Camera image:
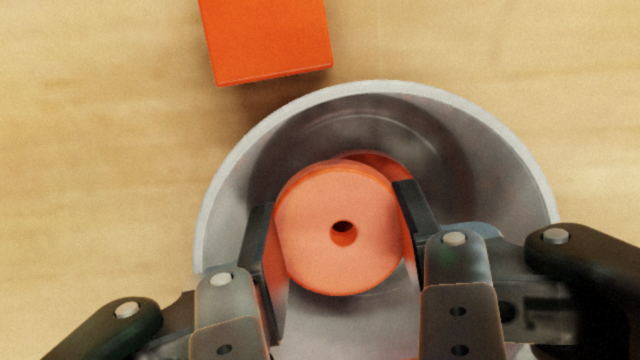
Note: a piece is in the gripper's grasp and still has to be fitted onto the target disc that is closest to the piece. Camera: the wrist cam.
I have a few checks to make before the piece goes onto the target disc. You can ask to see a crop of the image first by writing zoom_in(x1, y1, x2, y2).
zoom_in(210, 30, 540, 360)
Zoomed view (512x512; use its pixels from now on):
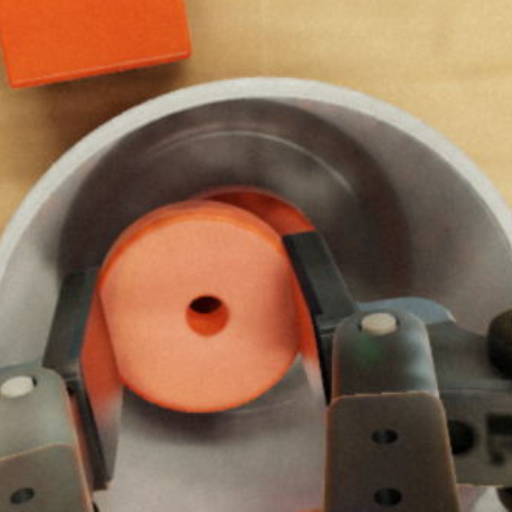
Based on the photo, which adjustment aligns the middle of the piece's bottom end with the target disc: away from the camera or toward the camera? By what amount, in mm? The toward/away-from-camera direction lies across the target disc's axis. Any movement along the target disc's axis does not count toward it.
away, 3.6 mm
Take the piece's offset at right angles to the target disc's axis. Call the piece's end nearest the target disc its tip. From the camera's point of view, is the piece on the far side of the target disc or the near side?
The near side
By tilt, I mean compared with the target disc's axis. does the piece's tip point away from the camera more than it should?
no
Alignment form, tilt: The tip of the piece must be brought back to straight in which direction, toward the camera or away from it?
The tip must be brought back 3° away from the camera.
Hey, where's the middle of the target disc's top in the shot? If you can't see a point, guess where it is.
(238, 284)
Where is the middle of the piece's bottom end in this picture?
(198, 296)
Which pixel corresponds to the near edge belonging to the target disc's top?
(220, 193)
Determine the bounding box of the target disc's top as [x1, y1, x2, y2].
[144, 193, 332, 371]
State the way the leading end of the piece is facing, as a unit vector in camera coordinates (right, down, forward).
[0.00, -0.29, 0.96]
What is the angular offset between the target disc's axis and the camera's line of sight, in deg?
18 degrees
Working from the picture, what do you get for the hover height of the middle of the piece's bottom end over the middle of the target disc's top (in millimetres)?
14.2 mm
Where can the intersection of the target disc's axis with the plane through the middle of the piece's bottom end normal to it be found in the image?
(244, 306)
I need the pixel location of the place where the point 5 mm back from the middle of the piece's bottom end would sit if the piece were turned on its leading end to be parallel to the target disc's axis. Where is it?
(199, 305)
